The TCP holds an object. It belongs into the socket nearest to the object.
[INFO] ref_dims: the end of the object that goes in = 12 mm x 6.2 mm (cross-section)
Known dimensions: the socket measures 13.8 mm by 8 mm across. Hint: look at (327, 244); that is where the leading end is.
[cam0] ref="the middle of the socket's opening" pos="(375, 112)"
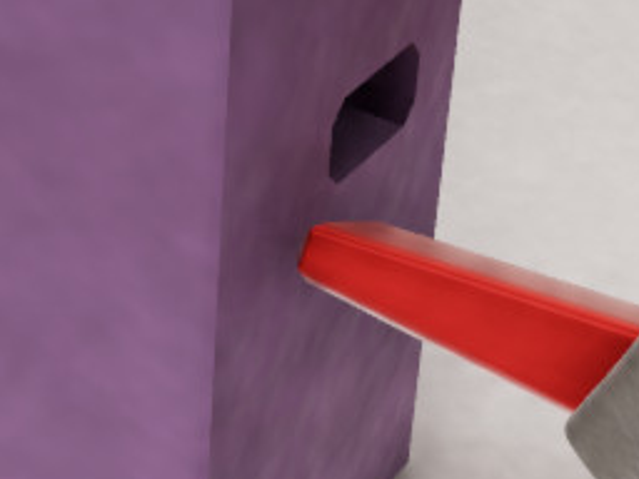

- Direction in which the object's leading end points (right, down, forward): [-0.88, -0.36, 0.30]
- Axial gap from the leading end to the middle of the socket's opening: 3 mm
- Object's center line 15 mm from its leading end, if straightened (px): (502, 314)
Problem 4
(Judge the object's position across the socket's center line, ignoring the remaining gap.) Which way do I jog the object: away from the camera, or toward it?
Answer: away
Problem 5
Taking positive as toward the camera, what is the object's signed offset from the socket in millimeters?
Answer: +7 mm
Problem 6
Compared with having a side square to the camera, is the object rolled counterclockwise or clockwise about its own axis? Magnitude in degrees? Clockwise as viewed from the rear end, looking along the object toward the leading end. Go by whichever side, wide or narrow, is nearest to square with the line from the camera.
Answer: Counterclockwise, 10°
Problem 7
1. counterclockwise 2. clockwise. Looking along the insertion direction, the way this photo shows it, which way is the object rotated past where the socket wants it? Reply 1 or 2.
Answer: 2
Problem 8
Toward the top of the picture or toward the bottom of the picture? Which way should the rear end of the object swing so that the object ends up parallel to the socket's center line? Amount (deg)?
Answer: Up, 1°
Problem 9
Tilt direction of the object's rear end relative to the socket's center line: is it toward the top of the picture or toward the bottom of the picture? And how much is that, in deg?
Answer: Down, 1°
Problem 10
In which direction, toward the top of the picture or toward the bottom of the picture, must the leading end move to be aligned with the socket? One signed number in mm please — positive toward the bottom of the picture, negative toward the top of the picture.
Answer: -11
